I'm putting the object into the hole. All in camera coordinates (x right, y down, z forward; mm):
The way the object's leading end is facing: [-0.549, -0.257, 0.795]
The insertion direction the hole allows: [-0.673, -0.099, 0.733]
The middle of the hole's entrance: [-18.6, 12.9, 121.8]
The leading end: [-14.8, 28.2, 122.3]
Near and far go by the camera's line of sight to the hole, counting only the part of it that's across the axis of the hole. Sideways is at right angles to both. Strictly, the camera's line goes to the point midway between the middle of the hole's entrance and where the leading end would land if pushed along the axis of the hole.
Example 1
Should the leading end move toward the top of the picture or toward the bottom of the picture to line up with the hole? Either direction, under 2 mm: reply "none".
Up

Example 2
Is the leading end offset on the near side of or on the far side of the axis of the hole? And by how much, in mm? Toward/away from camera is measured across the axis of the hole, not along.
9 mm to the far side

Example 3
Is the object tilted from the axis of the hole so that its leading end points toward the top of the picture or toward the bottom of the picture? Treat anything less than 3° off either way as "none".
Up

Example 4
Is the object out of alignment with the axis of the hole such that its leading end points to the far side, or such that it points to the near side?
Far side
